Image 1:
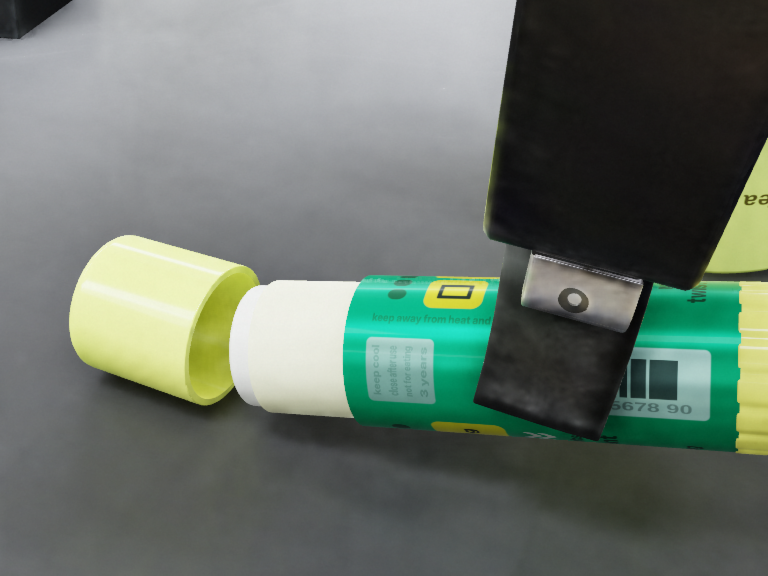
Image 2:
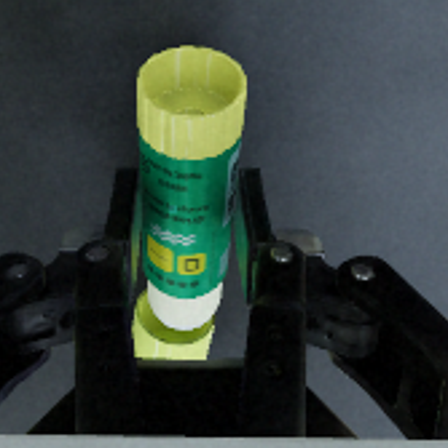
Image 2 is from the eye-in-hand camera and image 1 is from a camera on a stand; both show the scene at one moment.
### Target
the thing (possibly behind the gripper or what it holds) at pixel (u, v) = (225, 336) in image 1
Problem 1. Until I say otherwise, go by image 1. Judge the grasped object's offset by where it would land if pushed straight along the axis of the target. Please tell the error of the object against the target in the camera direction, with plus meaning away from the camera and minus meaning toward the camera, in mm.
-2.5 mm

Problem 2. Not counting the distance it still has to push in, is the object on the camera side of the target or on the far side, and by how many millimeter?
On the camera side, 2.5 mm.

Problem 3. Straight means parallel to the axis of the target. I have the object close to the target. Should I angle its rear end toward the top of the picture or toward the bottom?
Bottom
